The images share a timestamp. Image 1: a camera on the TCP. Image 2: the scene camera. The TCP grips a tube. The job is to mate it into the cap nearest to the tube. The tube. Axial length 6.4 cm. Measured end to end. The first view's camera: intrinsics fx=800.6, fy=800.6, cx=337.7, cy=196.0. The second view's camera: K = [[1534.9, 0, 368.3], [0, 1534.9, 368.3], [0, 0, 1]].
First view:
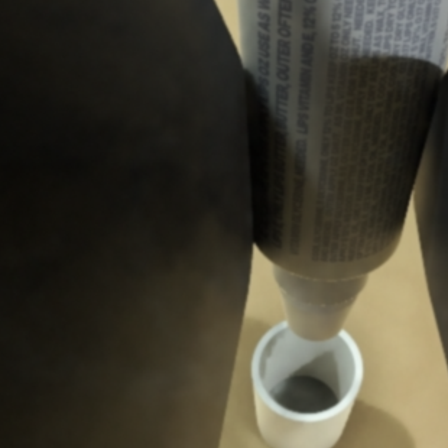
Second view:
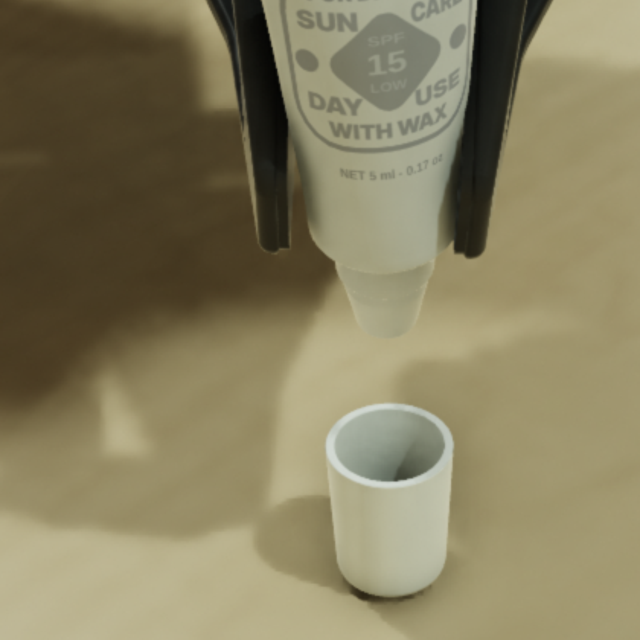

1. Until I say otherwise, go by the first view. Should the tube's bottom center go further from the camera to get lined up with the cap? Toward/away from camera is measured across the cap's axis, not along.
Yes
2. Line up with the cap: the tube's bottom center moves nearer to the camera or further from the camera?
Further
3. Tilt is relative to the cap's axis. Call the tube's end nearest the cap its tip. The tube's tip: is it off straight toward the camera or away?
Toward, by 12°.
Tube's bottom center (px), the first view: [315, 320]
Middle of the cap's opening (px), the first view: [307, 366]
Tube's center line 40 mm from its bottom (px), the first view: [350, 15]
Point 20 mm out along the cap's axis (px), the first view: [318, 297]
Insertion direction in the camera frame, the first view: [-0.09, 0.57, 0.82]
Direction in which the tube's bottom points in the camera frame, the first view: [-0.09, 0.73, 0.67]
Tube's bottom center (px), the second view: [387, 318]
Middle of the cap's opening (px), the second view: [389, 444]
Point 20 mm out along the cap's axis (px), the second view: [385, 306]
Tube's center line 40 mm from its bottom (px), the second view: [374, 30]
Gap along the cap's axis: 17 mm
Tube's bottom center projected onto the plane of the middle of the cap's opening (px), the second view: [390, 435]
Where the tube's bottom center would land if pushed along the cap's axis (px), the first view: [306, 377]
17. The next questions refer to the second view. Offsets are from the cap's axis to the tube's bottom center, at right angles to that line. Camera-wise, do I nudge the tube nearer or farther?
nearer
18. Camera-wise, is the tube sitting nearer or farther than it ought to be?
farther
